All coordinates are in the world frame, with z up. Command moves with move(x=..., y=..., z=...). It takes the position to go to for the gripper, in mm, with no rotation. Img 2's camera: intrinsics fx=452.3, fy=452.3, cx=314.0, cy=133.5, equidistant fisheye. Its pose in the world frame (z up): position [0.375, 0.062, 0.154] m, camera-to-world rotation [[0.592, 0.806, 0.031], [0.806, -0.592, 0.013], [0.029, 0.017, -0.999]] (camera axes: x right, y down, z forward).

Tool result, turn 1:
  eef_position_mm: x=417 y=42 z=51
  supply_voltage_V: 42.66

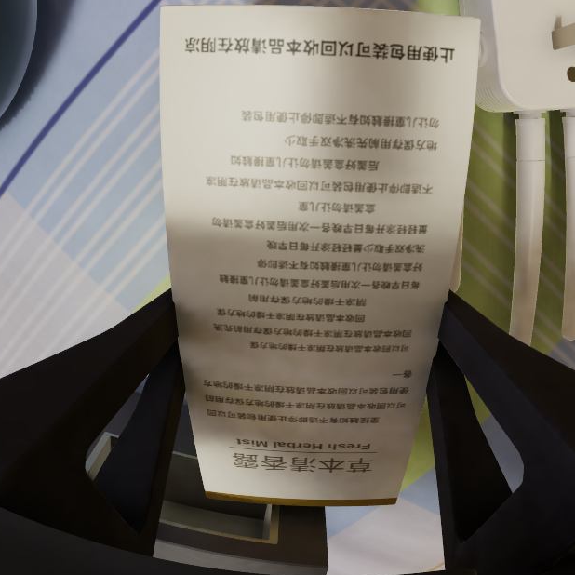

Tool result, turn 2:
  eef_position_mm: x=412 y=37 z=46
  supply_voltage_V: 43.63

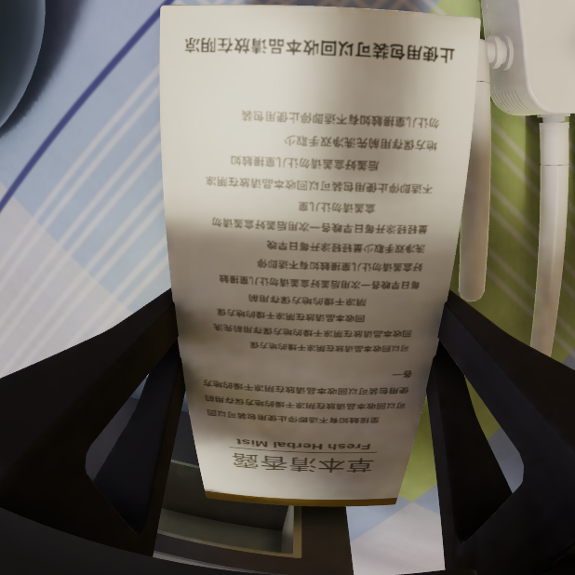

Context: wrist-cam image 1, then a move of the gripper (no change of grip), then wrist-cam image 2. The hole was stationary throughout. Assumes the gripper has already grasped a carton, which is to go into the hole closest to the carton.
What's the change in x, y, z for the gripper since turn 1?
x=-5 y=-5 z=-5
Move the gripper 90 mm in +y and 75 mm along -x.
move(x=337, y=127, z=46)
